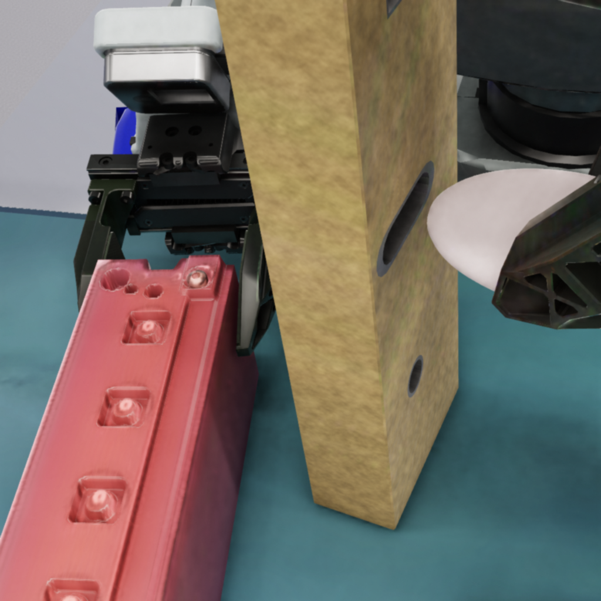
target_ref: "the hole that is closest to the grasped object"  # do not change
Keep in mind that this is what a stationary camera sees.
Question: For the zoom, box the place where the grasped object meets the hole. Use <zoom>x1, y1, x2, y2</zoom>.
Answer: <zoom>340, 110, 550, 320</zoom>
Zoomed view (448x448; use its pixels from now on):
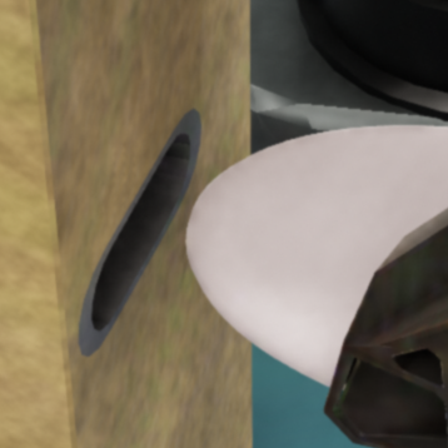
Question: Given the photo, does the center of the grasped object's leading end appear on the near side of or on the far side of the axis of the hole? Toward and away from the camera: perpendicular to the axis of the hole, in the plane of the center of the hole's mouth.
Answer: far side
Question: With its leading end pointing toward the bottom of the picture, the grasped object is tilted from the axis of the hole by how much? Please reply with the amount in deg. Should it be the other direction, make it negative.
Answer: -4
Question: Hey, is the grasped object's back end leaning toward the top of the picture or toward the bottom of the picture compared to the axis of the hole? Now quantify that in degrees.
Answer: down, 4 degrees
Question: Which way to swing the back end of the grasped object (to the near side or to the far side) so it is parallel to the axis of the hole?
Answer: far side
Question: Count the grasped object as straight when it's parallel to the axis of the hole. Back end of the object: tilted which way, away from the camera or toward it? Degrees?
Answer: Toward the camera, 12°
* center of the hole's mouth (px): [143, 229]
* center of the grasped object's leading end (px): [205, 194]
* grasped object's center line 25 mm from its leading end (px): [371, 241]
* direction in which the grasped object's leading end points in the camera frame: [-0.78, -0.30, 0.55]
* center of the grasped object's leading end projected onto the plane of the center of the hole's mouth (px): [157, 184]
